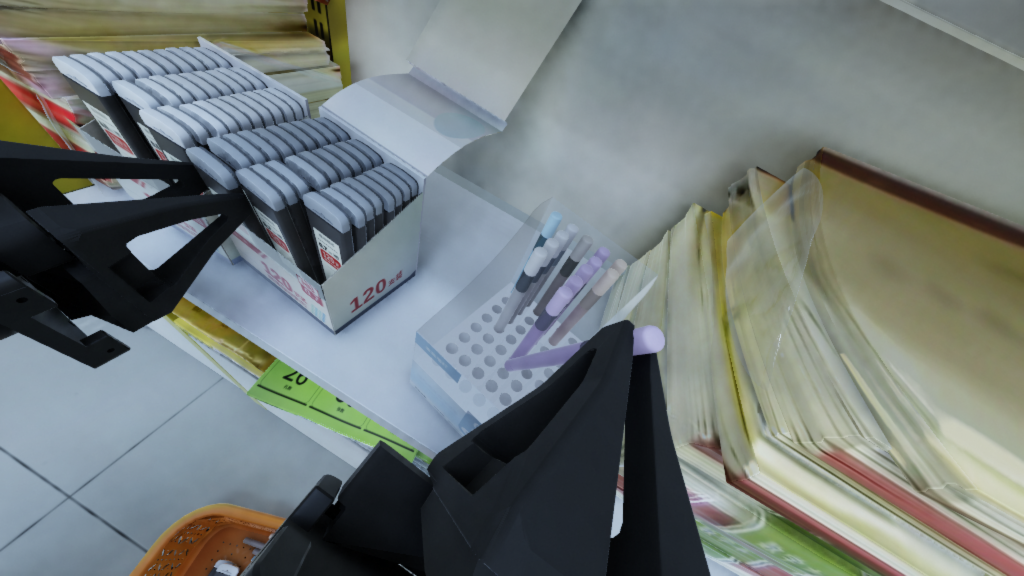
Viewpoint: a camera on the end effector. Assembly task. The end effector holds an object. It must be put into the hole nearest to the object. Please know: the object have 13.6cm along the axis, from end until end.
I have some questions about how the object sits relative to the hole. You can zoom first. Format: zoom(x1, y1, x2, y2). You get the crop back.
zoom(450, 310, 550, 410)
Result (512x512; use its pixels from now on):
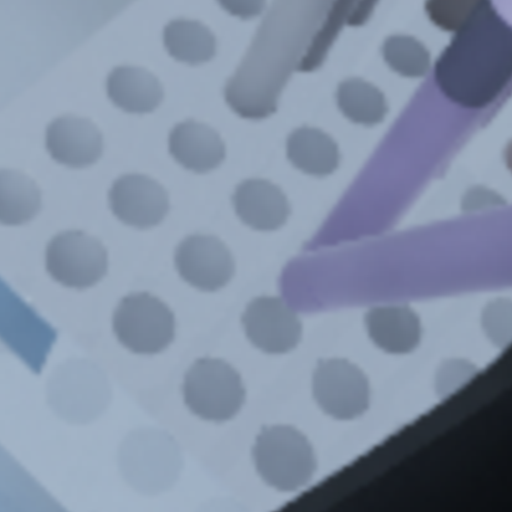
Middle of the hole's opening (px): (273,323)
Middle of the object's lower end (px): (303,285)
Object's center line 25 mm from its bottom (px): (371,272)
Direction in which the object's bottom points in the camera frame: [-0.35, 0.30, 0.89]
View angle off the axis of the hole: 27.5 degrees
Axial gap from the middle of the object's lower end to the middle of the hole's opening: 14.8 mm
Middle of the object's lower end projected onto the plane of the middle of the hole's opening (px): (273,325)
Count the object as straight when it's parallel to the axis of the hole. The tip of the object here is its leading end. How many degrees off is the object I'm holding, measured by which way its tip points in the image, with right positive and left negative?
-3.9°
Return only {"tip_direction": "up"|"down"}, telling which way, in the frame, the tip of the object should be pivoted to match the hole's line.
{"tip_direction": "down"}
